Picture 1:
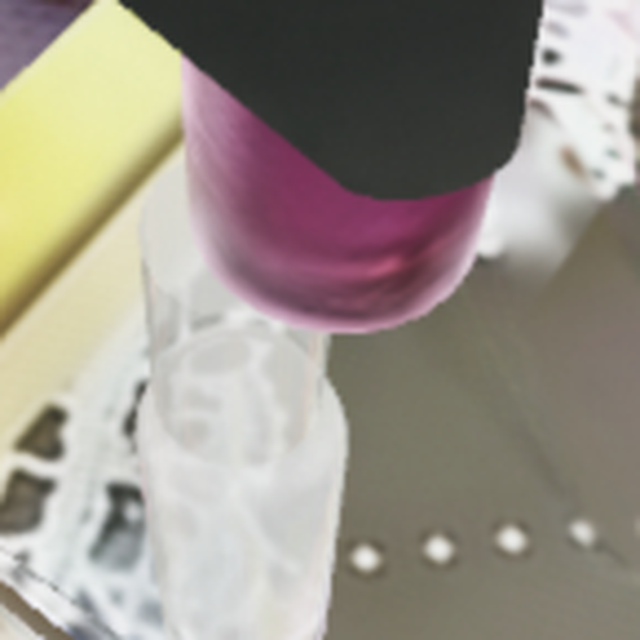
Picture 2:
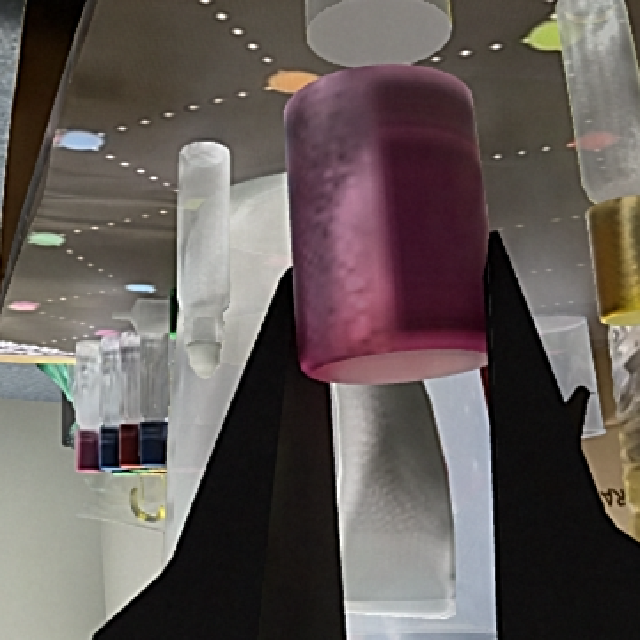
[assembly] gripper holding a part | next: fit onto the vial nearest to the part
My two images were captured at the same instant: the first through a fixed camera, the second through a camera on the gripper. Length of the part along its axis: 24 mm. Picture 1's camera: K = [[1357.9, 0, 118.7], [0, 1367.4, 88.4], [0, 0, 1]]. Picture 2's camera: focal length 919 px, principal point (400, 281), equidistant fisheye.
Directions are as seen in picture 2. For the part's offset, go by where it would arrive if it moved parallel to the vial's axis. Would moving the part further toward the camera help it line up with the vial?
Yes
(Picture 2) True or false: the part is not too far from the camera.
False
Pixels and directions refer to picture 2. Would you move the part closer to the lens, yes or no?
Yes
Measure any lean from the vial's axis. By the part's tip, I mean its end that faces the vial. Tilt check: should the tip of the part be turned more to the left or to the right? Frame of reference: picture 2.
right
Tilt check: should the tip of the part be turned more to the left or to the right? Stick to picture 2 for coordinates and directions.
right
